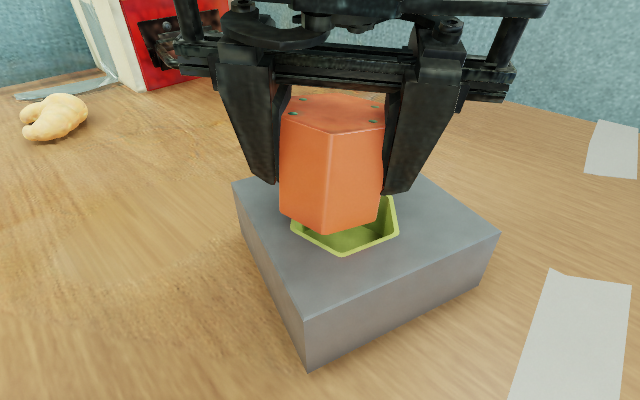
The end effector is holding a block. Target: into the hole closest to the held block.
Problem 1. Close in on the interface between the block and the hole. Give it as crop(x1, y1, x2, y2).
crop(170, 50, 420, 300)
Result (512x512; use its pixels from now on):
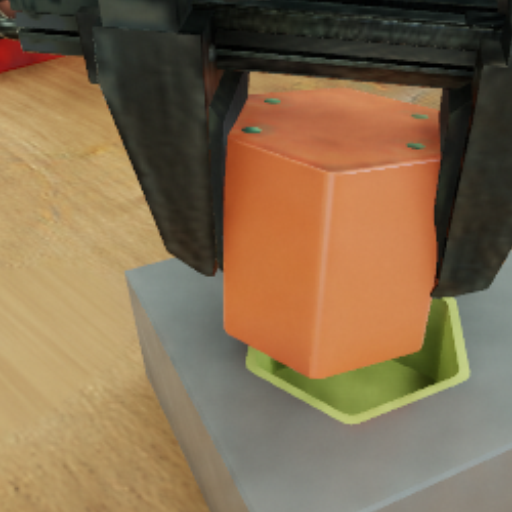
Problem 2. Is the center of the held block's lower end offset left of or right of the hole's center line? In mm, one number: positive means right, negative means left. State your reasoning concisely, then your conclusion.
Bottom at [322, 310], hole at [354, 332]
Gap along the axis ≈ 4.1 mm
Pushed straight in, it lands at [322, 326]
Its miss has a component of 32.0 px left
Scale that way ≈ 4.85 px/mm
Offset = 32.0 / 4.85 = 6.6 mm
So: -6.6
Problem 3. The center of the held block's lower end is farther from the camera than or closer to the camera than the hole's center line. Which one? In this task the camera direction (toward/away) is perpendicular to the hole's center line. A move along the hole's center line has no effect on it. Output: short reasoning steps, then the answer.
Bottom at [322, 310], hole at [354, 332]
Gap along the axis ≈ 4.1 mm
Pushed straight in, it lands at [322, 326]
Its miss has a component of 5.6 px farther from the camera
Scale that way ≈ 3.08 px/mm
Offset = 5.6 / 3.08 = 1.8 mm
So: Farther
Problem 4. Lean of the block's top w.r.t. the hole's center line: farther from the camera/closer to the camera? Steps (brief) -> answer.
Bottom at [322, 310]
30 mm back along its center line: [334, 172]
If it were straight, that would be at [323, 177]
The difference has a component of 5.9 px farther from the camera
At about 2.56 px/mm, that's 5.9 / 2.56 = 2.3 mm
Its top leans asin(2.3 / 30) = 4° that way, so its bottom points closer to the camera
So: Farther
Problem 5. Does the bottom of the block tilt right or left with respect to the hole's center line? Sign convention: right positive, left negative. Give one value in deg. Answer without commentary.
-4
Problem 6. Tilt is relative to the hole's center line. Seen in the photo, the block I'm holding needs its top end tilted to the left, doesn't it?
Yes
